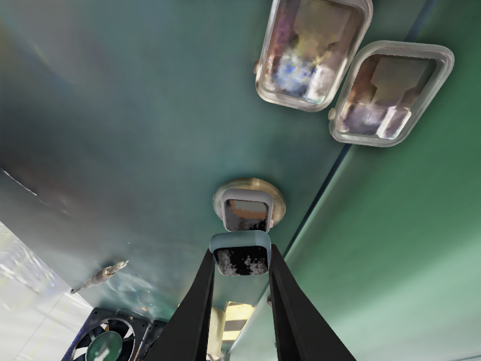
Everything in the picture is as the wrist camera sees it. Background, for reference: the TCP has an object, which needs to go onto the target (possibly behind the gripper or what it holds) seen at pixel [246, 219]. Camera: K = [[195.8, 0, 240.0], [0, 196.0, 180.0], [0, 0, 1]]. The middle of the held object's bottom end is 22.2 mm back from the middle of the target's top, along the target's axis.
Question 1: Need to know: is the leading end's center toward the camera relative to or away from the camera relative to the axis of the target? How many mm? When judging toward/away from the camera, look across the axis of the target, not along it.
away, 4 mm

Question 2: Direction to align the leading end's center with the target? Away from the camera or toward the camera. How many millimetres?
toward, 4 mm

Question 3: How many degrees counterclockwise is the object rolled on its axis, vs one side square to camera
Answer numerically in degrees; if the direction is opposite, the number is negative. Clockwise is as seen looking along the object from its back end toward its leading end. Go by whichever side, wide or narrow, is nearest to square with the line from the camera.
+7

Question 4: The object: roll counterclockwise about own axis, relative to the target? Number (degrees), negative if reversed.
+6

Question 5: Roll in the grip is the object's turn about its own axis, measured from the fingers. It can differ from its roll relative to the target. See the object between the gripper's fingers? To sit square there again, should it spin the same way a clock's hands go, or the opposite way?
It should spin the same way as a clock's hands, by 10°.

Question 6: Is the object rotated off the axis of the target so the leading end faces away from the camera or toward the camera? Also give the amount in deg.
toward, 1 deg

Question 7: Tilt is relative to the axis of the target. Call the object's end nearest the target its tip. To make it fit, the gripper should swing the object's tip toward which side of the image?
Right

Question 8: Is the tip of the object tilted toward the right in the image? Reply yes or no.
no
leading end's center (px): (242, 249)
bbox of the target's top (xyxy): [222, 199, 270, 236]
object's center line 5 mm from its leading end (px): (242, 256)
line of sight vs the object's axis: 61 deg
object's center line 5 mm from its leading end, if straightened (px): (241, 256)
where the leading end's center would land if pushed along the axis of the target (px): (246, 222)
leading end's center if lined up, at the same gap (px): (242, 246)
